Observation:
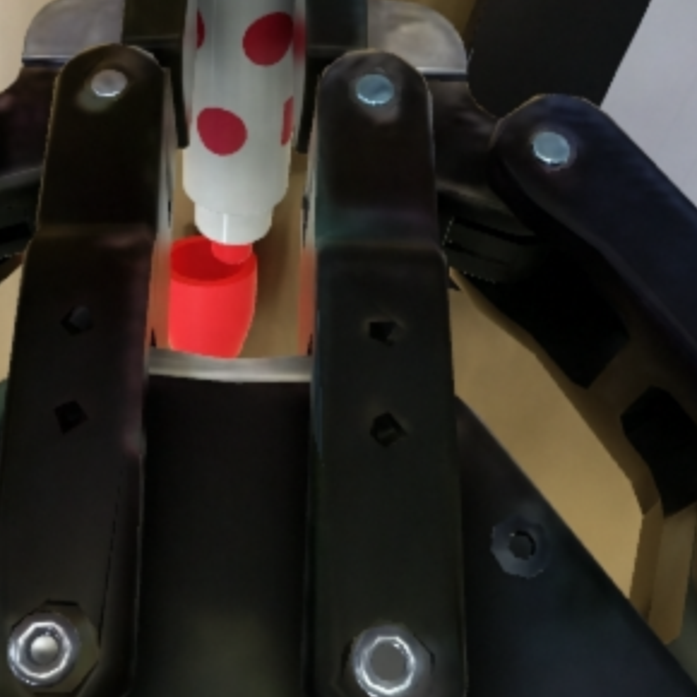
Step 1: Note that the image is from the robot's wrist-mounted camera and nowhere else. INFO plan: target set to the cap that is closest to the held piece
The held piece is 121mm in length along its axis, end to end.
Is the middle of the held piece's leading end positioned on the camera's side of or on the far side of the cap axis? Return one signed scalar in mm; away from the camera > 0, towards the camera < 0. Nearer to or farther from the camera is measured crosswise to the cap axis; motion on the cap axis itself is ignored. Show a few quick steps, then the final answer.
Leading end at (231, 255), cap at (207, 260)
Gap along the axis ≈ 2.6 mm
Pushed straight in, it lands at (231, 268)
Its miss has a component of 7.4 px towards the camera
Scale that way ≈ 3.01 px/mm
Offset = 7.4 / 3.01 = 2.5 mm
Answer: -2.5
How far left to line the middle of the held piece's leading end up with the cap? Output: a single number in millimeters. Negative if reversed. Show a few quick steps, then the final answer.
Leading end at (231, 255), cap at (207, 260)
Gap along the axis ≈ 2.6 mm
Pushed straight in, it lands at (231, 268)
Its miss has a component of 24.1 px right
Scale that way ≈ 5.78 px/mm
Offset = 24.1 / 5.78 = 4.2 mm
Answer: 4.2
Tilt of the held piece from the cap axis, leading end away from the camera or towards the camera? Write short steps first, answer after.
Leading end at (231, 255)
30 mm back along its center line: (239, 106)
If it were straight, that would be at (235, 91)
The difference has a component of 12.4 px towards the camera
At about 2.43 px/mm, that's 12.4 / 2.43 = 5.1 mm
Its back end leans asin(5.1 / 30) = 10° that way, so its leading end points away from the camera
Answer: Away
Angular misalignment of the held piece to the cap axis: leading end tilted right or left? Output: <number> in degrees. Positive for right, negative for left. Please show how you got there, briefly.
Leading end at (231, 255)
30 mm back along its center line: (239, 106)
If it were straight, that would be at (235, 91)
The difference has a component of 3.7 px right
At about 6.45 px/mm, that's 3.7 / 6.45 = 0.6 mm
Its back end leans asin(0.6 / 30) = 1° that way, so its leading end points left
Answer: -1
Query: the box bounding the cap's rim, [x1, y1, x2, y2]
[169, 241, 245, 280]
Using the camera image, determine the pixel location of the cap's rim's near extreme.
(206, 280)
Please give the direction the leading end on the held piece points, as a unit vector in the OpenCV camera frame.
[-0.02, 0.80, 0.61]
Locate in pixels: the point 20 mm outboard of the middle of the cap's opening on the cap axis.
(208, 156)
